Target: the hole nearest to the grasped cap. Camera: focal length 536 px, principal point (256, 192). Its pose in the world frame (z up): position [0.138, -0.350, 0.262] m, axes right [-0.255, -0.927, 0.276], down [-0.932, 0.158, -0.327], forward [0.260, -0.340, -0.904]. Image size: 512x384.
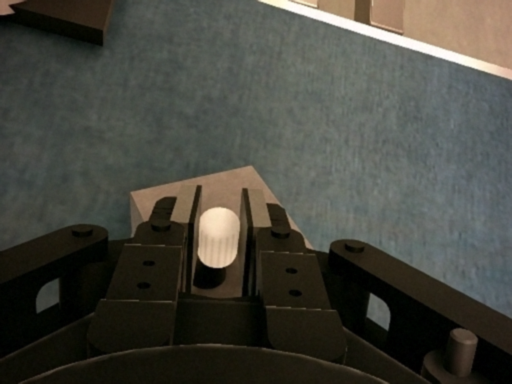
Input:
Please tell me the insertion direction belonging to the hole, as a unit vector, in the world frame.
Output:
[-0.51, 0.00, -0.86]

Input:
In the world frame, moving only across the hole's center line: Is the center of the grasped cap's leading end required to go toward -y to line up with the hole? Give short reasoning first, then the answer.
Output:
Move to the right ≈ -3.3 mm, along [-0.31, -0.93, 0.18]
Move further from the camera ≈ -4.1 mm, along [0.80, -0.36, -0.47]
y: -3.3 × -0.93 + -4.1 × -0.36 = 4.5 mm
Answer: No

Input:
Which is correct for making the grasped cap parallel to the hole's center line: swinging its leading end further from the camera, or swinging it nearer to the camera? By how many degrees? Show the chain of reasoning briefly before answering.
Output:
If it were straight, the grasped cap would be seen about 43° from end-on
It's seen about 36° from end-on
Its tail end leans 43 - 36 = 7° nearer to the camera, so its leading end points further from the camera
Answer: Nearer, 7 degrees

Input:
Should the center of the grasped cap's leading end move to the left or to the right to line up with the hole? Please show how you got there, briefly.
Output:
Leading end at (216, 253), hole at (205, 272)
Gap along the axis ≈ 5.8 mm
Pushed straight in, it lands at (215, 264)
Its miss has a component of 9.2 px to the right
Scale that way ≈ 2.82 px/mm
Offset = 9.2 / 2.82 = 3.3 mm
Answer: Left

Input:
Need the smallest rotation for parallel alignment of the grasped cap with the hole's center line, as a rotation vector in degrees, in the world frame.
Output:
[2, 6, -1]

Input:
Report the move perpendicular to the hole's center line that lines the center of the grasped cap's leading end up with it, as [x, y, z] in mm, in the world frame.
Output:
[-2.3, 4.6, 1.4]

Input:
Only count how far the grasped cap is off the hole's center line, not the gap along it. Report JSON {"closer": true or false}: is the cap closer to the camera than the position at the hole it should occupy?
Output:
{"closer": false}

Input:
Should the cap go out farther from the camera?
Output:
No
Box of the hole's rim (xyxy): [185, 257, 226, 289]
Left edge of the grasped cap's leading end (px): (197, 252)
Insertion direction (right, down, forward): [-0.11, 0.75, 0.65]
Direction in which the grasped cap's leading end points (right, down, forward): [-0.10, 0.67, 0.73]
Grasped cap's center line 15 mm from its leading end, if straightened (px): (219, 223)
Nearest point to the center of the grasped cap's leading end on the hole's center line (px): (206, 261)
